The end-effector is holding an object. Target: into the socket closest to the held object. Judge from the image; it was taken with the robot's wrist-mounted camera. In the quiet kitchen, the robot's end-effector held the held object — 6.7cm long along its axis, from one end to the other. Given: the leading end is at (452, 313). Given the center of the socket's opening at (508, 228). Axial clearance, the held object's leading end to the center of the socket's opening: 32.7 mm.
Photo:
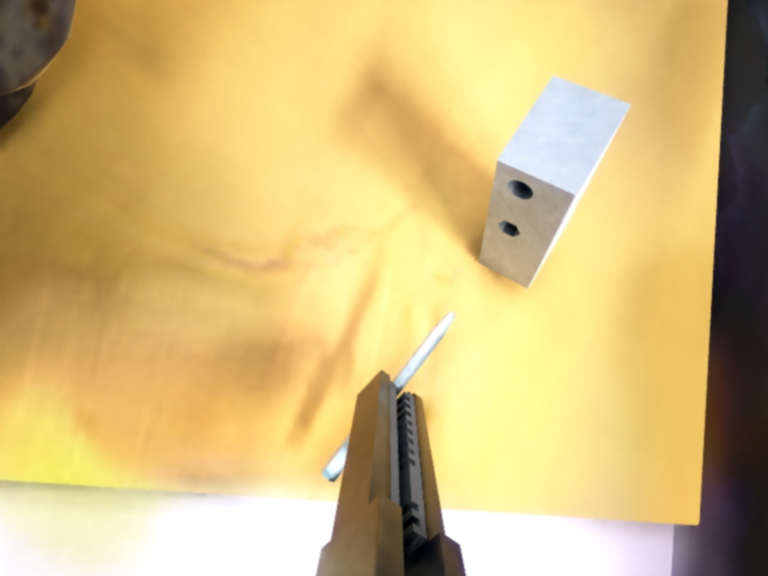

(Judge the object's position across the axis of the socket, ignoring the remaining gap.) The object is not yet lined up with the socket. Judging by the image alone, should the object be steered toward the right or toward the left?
Toward the right
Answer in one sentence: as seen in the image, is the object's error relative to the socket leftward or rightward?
Its error is leftward.
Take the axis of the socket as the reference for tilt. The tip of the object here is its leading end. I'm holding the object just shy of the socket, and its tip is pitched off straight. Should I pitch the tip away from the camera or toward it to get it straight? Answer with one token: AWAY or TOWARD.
AWAY
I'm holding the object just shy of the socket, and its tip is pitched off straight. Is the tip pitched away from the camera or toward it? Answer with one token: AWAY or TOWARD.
TOWARD
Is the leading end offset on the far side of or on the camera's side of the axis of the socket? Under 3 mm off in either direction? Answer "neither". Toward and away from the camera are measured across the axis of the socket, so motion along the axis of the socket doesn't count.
Far side
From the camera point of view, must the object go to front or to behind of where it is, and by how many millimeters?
To front, 7 mm
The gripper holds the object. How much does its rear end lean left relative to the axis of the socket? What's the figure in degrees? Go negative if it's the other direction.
5.3
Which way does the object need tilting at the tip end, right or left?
Left
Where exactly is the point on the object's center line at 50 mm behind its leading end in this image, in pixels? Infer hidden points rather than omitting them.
(359, 434)
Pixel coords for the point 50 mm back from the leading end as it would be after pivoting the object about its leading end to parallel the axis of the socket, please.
(367, 447)
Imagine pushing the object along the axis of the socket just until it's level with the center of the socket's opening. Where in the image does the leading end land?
(501, 236)
